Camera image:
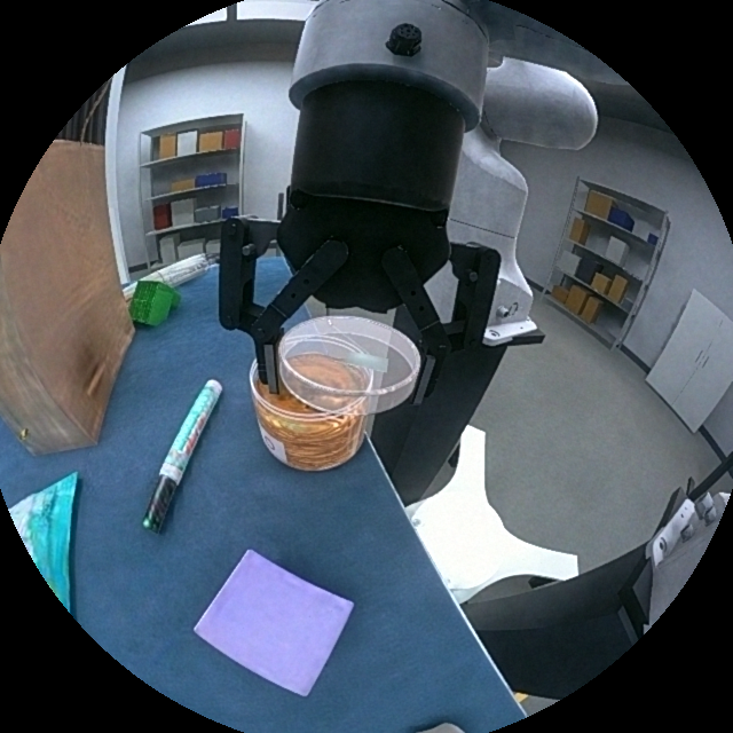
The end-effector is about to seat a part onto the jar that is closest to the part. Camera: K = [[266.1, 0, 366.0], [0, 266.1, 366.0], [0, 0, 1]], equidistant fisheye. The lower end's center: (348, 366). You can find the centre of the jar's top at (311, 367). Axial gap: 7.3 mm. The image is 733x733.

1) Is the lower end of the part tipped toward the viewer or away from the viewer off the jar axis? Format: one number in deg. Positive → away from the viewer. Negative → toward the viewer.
-3

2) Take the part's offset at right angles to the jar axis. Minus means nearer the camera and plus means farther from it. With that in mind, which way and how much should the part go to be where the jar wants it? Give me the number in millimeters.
+6.4 mm

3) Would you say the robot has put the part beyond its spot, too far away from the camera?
No

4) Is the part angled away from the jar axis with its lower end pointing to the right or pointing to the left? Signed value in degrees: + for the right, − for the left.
-1

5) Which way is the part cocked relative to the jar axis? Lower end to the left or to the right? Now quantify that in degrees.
1° left

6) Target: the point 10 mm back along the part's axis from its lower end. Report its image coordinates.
(349, 352)

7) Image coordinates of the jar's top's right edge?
(373, 369)

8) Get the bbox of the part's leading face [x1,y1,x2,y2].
[279, 333, 414, 416]

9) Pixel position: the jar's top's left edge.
(251, 365)

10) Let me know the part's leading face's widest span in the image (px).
136

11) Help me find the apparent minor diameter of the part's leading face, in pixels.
83

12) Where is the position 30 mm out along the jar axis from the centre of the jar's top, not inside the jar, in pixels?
(310, 327)

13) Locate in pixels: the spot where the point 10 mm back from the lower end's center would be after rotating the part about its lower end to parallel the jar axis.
(349, 353)

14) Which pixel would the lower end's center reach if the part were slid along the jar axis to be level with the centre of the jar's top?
(347, 375)
